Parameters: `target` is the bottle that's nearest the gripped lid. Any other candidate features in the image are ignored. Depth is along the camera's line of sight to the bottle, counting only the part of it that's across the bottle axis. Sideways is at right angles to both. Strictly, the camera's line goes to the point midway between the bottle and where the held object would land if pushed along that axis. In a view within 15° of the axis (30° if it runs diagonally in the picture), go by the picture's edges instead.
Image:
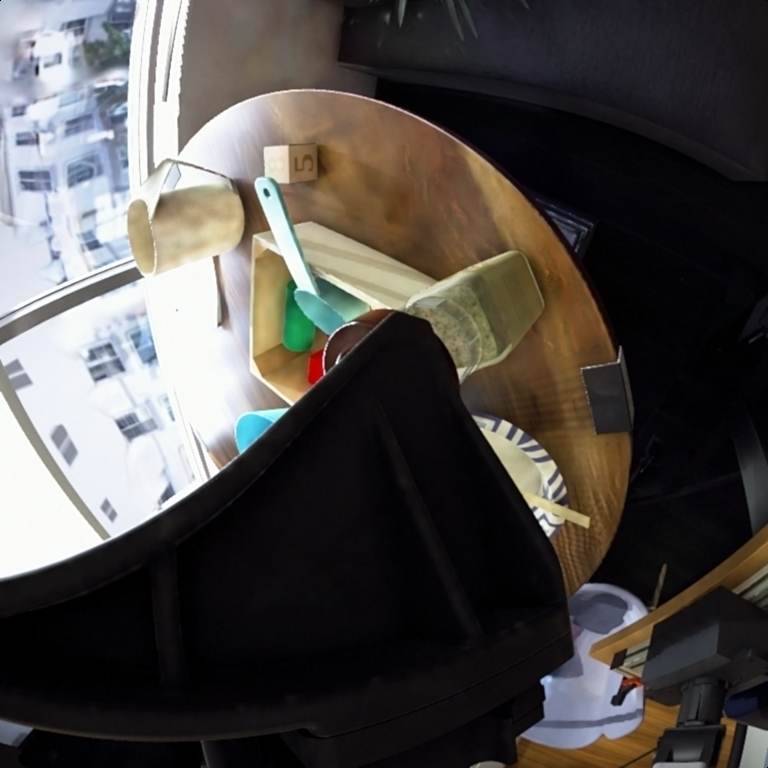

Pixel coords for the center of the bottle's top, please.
[428, 348]
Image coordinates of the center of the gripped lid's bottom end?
[397, 374]
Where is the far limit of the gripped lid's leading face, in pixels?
[363, 400]
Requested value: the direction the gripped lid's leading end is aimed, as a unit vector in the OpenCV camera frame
[0.58, -0.45, 0.68]
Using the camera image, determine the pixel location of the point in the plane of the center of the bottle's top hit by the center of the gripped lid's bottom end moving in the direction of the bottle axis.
[444, 337]
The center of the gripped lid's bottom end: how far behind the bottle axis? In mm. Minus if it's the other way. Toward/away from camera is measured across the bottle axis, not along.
-9.9
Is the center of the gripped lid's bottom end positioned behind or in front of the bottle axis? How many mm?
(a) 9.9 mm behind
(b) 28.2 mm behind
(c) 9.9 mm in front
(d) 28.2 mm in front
c
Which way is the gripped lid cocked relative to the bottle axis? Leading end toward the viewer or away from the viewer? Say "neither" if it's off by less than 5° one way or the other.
neither
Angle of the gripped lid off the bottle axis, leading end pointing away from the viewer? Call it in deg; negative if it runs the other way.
-1
